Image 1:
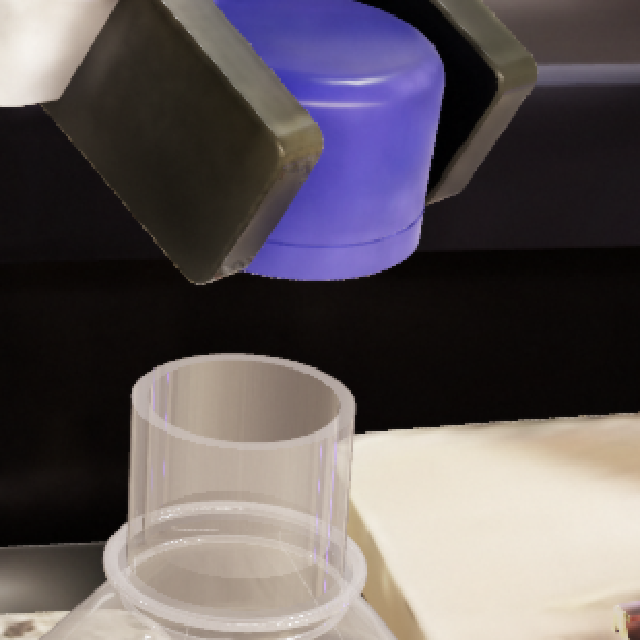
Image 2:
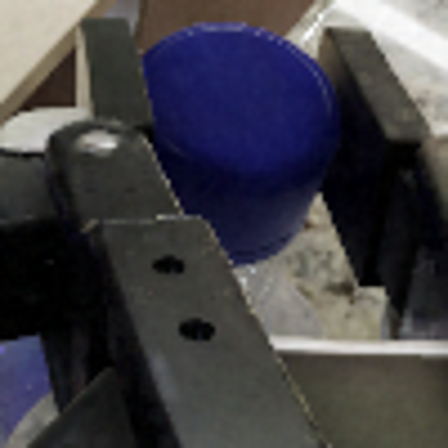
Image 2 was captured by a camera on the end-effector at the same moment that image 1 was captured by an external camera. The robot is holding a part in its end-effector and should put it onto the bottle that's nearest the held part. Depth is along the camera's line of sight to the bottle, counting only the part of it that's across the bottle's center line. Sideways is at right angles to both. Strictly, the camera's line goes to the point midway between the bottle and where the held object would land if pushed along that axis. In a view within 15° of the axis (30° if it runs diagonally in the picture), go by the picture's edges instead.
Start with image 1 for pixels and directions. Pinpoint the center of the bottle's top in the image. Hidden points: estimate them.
(244, 400)
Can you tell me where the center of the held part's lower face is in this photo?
(284, 221)
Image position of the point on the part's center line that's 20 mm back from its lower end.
(306, 51)
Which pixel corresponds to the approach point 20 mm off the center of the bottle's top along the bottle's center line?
(253, 235)
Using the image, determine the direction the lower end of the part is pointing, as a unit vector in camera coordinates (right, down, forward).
[-0.12, 0.86, 0.49]
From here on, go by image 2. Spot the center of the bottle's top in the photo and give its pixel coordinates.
(211, 253)
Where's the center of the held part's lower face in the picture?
(211, 183)
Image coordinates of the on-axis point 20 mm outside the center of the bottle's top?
(233, 195)
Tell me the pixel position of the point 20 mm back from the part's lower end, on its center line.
(235, 102)
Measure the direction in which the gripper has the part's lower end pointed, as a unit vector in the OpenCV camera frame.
[-0.05, 0.63, 0.78]
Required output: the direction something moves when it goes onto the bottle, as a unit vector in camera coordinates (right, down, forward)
[-0.05, 0.57, 0.82]
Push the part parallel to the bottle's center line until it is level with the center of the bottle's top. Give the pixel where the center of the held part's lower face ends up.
(189, 246)
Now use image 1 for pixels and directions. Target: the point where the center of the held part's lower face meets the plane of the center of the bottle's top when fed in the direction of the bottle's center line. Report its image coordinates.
(273, 394)
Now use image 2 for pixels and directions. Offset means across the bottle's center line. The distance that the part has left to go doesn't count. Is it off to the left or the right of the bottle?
left
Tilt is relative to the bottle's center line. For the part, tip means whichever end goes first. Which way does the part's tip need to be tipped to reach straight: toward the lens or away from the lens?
Away from the lens, by 4°.
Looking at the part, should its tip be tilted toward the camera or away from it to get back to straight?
away
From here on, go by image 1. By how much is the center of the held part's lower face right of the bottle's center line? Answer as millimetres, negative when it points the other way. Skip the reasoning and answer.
3.3
